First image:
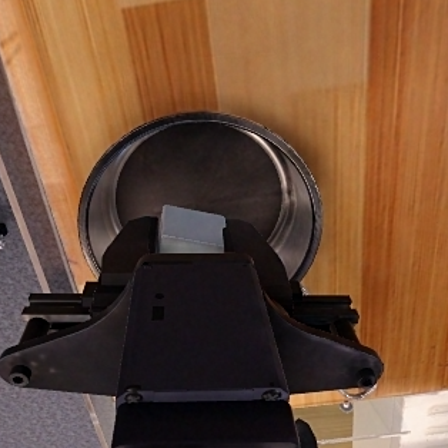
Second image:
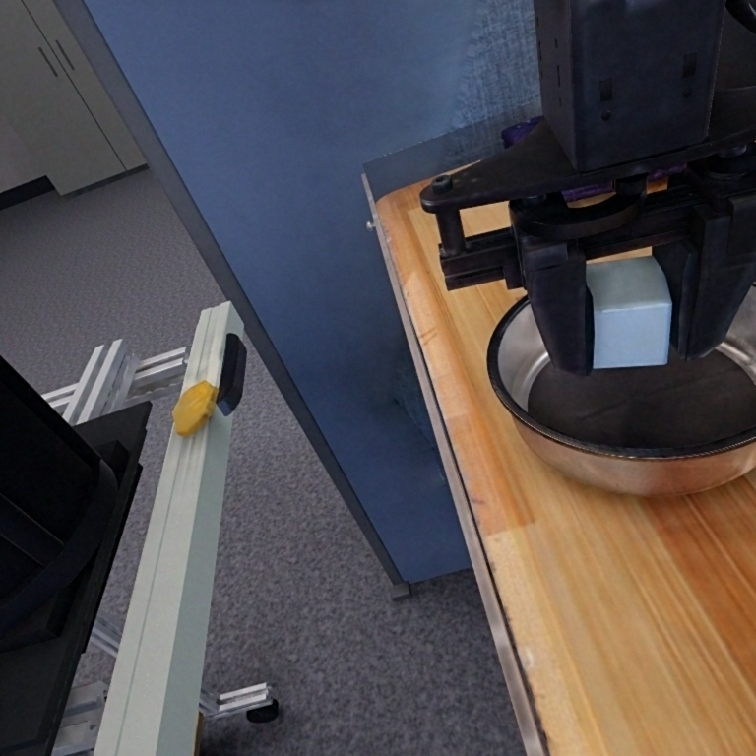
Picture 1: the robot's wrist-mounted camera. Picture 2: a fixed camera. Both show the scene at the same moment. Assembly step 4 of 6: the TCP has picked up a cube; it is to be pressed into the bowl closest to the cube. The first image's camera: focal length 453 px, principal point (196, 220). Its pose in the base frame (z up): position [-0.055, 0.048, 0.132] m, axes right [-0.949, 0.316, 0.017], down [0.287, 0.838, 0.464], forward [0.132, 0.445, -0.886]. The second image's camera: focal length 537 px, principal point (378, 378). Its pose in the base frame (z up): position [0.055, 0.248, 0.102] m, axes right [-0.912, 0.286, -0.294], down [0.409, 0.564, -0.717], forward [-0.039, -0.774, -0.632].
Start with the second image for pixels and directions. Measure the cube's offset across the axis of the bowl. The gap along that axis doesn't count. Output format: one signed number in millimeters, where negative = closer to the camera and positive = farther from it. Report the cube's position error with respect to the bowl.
-2.0
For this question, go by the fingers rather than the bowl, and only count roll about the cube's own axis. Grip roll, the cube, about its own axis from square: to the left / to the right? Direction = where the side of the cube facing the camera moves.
left
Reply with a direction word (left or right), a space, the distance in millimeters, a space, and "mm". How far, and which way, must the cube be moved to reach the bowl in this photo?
right 4.4 mm
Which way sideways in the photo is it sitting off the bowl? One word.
left
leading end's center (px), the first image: (188, 236)
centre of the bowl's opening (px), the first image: (200, 234)
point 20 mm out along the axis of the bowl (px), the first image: (201, 262)
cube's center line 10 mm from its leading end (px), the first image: (188, 250)
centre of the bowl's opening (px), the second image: (635, 340)
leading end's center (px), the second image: (620, 341)
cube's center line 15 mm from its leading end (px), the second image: (620, 304)
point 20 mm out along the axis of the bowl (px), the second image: (636, 288)
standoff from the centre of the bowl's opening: 1.2 mm
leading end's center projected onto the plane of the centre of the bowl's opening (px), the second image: (620, 344)
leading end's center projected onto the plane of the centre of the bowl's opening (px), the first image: (188, 235)
